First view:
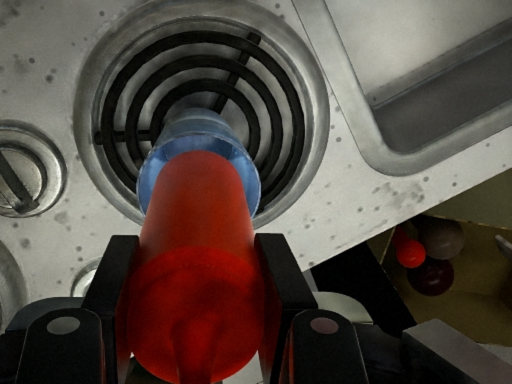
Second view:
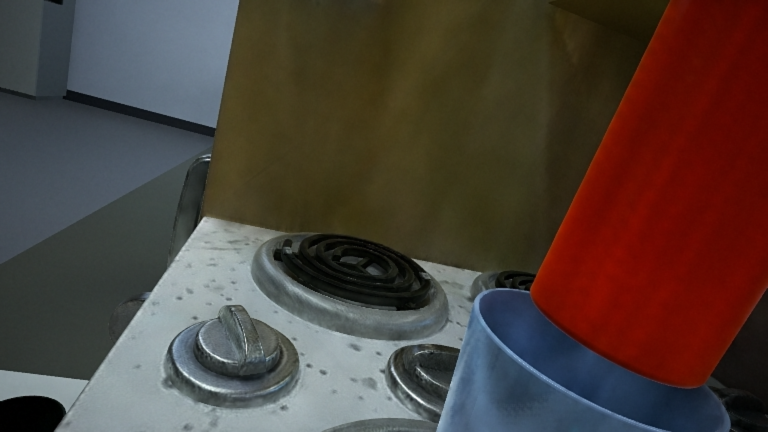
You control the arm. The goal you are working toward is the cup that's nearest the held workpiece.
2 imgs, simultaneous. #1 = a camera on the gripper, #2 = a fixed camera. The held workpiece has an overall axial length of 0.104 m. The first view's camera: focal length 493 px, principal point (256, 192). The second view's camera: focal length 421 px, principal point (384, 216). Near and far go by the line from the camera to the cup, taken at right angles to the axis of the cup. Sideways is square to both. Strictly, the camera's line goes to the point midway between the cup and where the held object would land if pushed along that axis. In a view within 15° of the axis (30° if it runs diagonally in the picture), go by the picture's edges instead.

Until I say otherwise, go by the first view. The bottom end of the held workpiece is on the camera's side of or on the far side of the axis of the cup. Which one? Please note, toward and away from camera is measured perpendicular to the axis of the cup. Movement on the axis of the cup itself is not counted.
Camera's side
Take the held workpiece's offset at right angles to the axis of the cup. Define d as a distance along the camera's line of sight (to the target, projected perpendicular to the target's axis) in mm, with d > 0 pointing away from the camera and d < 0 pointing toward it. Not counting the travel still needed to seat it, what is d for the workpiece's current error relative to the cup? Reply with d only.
-2.1
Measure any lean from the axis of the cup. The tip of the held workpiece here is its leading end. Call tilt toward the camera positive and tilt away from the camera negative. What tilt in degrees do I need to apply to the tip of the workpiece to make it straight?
+4°
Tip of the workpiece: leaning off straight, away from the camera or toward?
Away
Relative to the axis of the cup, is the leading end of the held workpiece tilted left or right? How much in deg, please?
1 degree right
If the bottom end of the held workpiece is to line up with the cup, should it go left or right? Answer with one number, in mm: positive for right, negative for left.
0.2
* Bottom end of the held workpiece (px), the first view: (199, 191)
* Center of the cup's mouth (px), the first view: (199, 192)
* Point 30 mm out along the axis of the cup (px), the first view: (200, 228)
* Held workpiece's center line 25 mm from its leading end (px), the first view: (198, 217)
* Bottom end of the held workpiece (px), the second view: (607, 333)
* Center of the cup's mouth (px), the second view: (588, 347)
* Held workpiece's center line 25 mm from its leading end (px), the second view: (670, 220)
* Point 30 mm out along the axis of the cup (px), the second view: (651, 208)
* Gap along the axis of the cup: 4.1 mm
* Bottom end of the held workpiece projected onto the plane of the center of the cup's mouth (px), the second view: (599, 351)
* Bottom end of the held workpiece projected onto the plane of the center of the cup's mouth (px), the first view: (199, 187)
